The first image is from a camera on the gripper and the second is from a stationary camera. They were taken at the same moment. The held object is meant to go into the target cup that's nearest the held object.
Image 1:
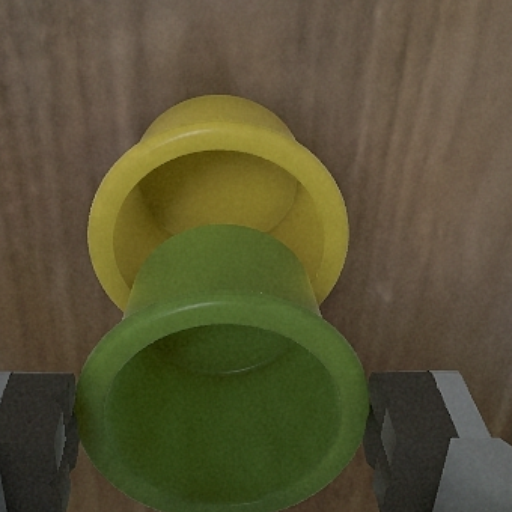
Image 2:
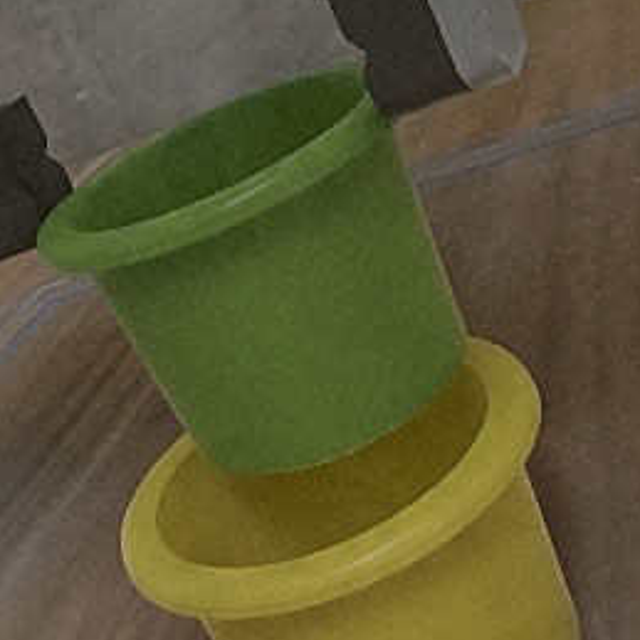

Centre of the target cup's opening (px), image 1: [219, 247]
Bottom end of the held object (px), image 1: [222, 302]
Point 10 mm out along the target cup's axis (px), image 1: [220, 274]
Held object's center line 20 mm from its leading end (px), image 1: [222, 361]
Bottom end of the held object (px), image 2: [328, 385]
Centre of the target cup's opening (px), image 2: [314, 446]
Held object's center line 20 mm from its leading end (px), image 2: [267, 258]
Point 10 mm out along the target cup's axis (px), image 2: [282, 379]
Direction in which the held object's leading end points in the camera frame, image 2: [0.43, 0.86, 0.29]
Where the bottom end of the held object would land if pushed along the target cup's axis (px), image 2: [332, 392]
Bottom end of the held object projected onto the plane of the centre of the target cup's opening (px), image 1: [222, 298]
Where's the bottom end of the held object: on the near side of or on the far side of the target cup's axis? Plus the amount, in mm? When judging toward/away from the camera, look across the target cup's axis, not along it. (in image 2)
12.1 mm to the far side
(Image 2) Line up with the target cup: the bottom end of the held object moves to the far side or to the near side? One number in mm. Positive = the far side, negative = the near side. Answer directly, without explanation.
-12.1
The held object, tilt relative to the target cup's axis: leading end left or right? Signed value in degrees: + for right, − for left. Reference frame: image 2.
0
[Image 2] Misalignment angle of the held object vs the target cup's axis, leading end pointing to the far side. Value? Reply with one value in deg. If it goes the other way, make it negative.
1
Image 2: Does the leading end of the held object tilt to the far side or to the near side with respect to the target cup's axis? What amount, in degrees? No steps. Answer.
1° to the far side
